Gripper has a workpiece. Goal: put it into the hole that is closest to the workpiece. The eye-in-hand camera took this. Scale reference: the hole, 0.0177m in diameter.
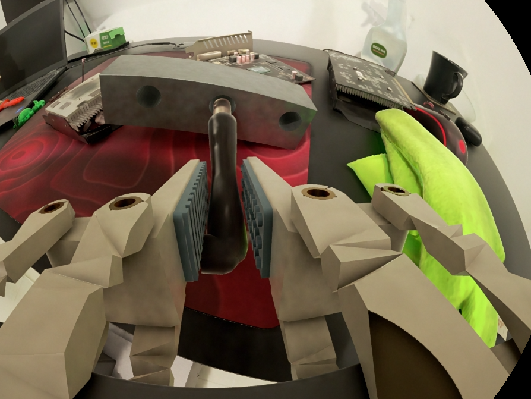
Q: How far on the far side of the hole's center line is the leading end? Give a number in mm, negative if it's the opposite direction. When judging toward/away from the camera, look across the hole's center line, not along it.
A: -2.9
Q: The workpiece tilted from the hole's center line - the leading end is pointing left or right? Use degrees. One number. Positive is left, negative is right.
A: 0
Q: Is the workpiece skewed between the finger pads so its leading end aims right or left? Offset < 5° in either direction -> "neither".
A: neither
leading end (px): (222, 104)
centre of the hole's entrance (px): (222, 106)
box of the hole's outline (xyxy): [209, 95, 235, 117]
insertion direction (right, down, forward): [-0.06, -0.82, 0.57]
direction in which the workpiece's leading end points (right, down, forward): [-0.06, -0.82, 0.57]
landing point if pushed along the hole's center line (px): (222, 102)
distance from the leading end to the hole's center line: 2.9 mm
